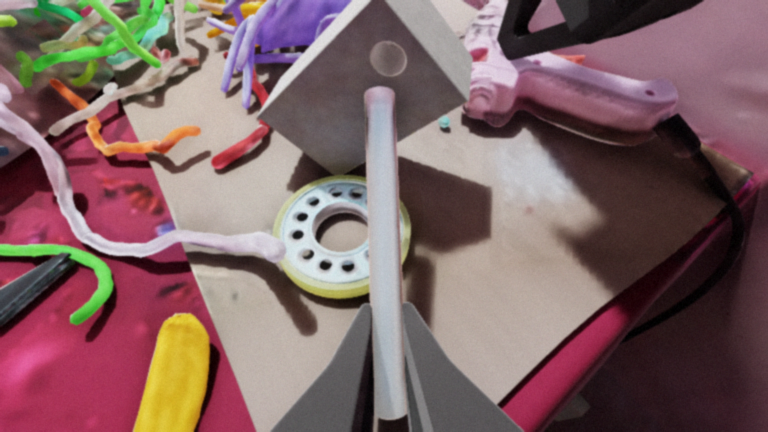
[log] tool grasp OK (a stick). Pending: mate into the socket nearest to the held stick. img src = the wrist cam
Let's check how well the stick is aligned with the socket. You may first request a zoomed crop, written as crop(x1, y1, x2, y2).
crop(290, 10, 480, 200)
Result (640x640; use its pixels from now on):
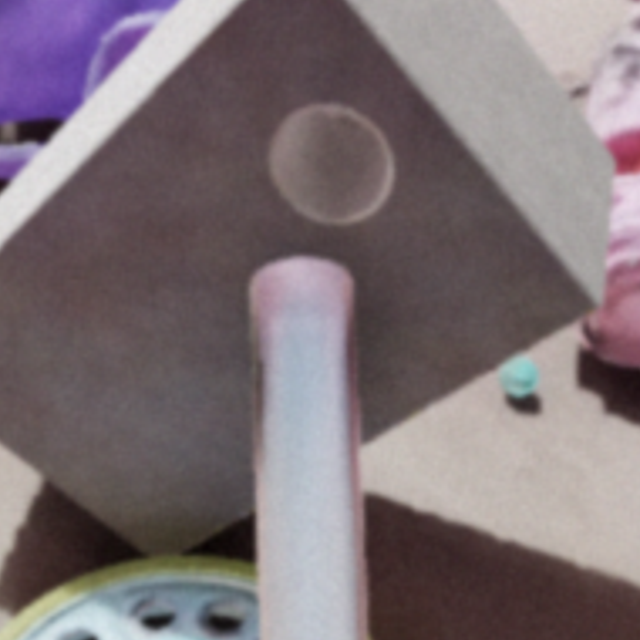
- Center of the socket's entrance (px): (331, 166)
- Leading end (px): (301, 284)
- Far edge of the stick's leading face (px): (287, 308)
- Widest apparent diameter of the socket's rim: 117 px
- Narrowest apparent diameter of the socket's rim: 104 px
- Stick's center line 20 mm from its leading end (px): (308, 479)
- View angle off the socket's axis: 32°
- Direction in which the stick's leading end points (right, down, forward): [-0.03, -0.99, 0.16]
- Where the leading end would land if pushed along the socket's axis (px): (328, 204)
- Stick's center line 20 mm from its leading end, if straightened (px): (256, 421)
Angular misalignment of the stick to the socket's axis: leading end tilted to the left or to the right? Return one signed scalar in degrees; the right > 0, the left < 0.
-19
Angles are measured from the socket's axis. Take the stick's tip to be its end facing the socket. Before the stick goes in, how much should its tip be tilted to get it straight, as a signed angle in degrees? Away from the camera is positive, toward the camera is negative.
+22°
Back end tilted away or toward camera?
away
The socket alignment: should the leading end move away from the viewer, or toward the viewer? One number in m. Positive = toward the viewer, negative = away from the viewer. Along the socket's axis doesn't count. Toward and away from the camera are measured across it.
+0.004
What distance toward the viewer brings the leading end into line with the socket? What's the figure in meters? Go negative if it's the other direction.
+0.004
